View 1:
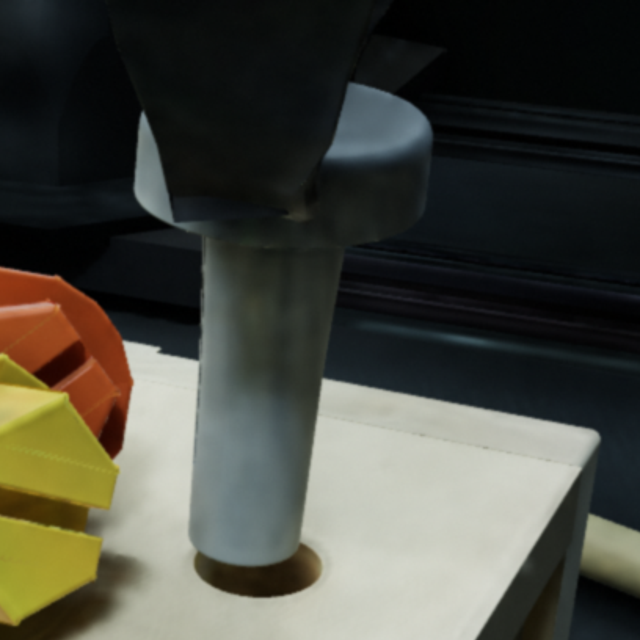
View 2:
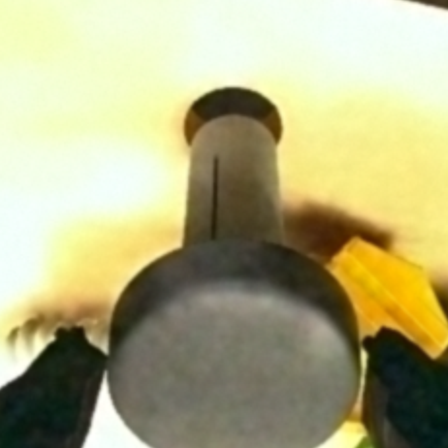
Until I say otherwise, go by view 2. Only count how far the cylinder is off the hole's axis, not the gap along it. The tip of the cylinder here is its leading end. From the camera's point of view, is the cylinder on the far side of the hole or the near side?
The far side
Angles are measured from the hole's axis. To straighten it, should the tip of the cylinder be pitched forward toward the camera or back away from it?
The tip should be pitched forward toward the camera.
